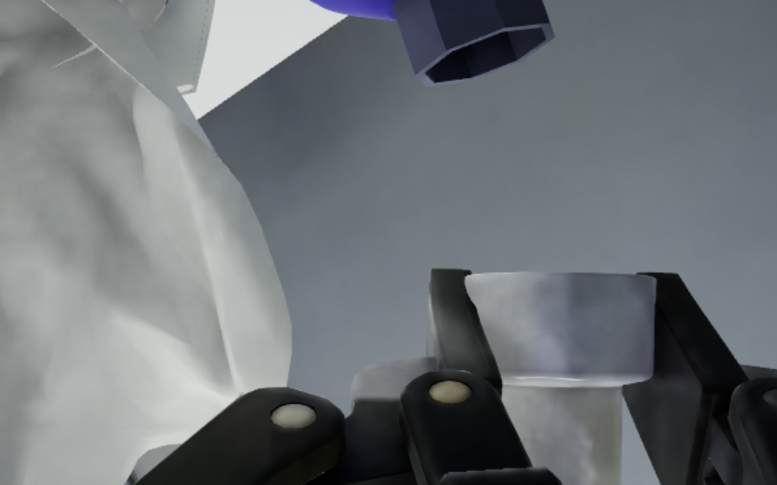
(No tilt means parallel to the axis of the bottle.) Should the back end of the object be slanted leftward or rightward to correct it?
It should be slanted rightward.

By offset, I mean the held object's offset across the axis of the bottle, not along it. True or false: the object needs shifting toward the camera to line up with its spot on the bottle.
True
